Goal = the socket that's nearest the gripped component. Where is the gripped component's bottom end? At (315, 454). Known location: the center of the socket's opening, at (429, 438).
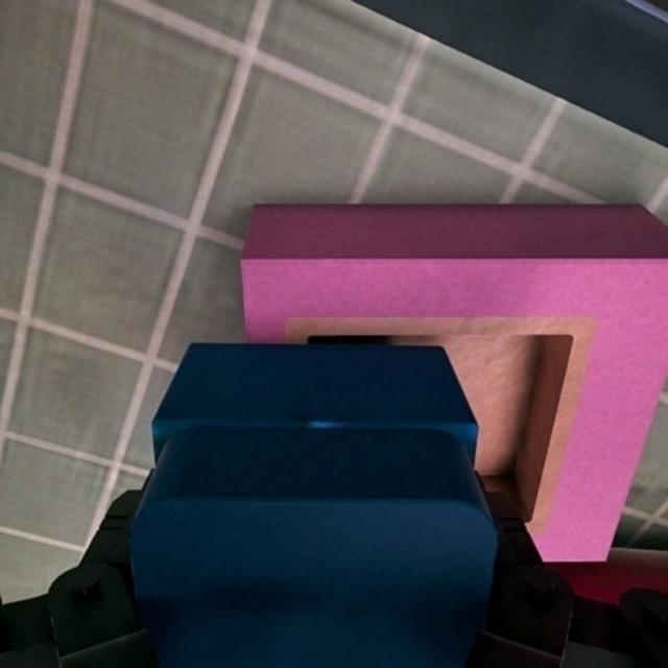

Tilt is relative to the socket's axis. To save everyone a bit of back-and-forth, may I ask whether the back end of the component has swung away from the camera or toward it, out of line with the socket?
Toward
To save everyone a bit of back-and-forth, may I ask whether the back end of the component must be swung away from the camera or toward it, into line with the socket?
Away
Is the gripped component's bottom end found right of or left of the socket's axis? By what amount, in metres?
0.0306 m left
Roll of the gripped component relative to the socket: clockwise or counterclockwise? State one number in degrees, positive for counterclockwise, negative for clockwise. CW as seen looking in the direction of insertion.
-1.0
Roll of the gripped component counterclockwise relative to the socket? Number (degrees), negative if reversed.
-1.0
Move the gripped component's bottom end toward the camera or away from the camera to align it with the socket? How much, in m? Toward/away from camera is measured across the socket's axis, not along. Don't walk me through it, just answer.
0.0038 m away
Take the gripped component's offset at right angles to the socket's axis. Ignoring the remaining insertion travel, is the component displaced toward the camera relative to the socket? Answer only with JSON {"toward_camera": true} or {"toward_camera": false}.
{"toward_camera": true}
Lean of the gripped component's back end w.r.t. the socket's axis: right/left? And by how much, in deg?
1.0° right
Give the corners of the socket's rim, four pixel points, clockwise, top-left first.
(306, 335), (574, 334), (531, 523), (309, 525)
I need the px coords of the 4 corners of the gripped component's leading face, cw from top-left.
(187, 341), (445, 345), (426, 551), (201, 550)
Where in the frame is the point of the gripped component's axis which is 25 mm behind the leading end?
(315, 514)
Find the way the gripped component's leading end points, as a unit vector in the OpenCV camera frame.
[-0.02, -0.37, 0.93]
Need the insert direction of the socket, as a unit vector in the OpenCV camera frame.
[-0.02, -0.52, 0.85]
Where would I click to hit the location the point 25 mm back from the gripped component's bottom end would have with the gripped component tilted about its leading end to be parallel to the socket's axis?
(315, 528)
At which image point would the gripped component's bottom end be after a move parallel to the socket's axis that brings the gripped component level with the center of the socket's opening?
(316, 438)
